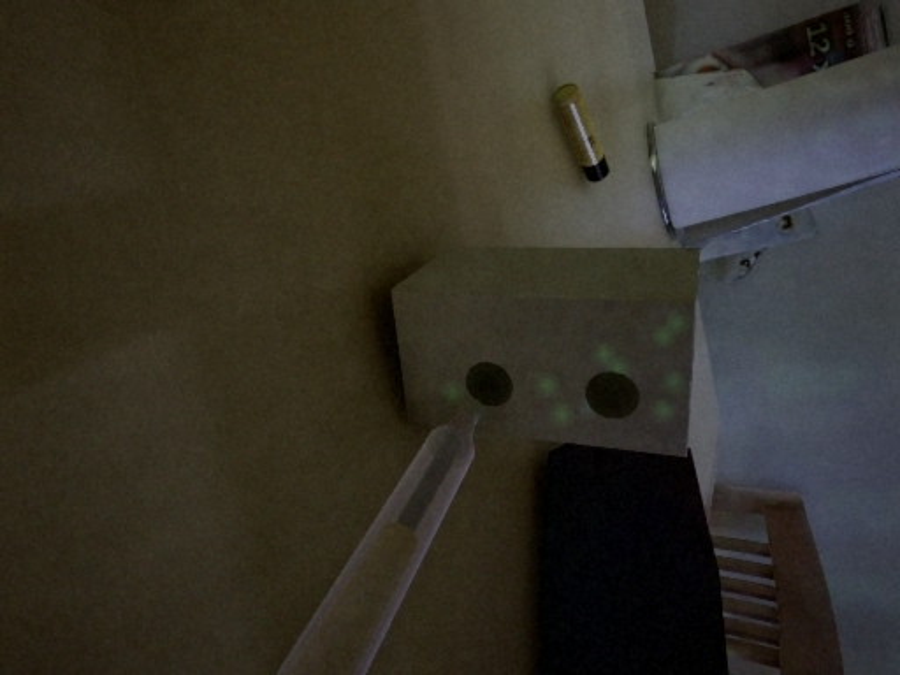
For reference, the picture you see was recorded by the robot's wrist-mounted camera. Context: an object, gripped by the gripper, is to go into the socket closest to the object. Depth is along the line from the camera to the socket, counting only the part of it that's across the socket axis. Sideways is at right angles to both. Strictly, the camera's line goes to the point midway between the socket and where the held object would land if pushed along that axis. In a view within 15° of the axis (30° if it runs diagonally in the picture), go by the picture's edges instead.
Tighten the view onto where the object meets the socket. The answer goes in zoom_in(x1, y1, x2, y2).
zoom_in(340, 310, 570, 540)
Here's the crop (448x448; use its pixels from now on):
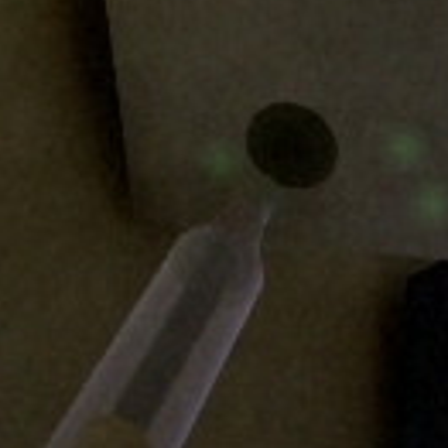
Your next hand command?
Tilt the object's back end 3° left, pivoting on its leading end. Then push it straight in.
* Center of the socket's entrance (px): (291, 146)
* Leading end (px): (259, 192)
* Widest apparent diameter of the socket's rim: 97 px
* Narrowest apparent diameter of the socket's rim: 81 px
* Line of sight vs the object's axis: 35°
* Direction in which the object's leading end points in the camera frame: [0.31, -0.40, 0.86]
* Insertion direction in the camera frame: [0.36, -0.38, 0.85]
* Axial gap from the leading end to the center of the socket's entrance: 12.9 mm
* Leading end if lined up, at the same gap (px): (257, 194)
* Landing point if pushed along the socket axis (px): (293, 143)
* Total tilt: 3°
